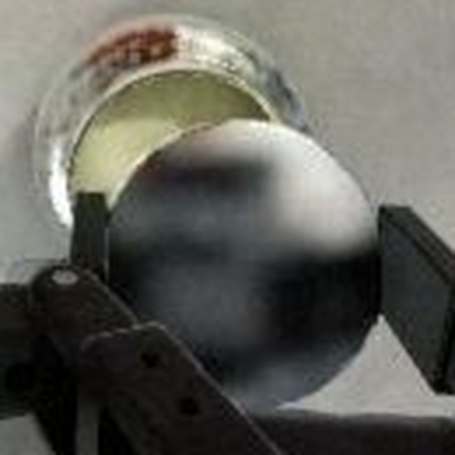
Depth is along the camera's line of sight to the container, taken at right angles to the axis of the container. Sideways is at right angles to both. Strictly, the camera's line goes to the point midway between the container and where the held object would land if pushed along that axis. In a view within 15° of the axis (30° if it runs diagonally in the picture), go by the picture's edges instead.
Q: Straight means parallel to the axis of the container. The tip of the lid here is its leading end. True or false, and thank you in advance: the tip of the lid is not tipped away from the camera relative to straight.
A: False

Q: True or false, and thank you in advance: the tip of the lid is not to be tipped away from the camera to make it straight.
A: True

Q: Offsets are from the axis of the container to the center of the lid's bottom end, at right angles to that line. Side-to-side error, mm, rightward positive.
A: 2.9 mm

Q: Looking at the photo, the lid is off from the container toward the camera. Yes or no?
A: No

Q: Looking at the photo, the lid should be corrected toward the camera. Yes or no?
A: Yes
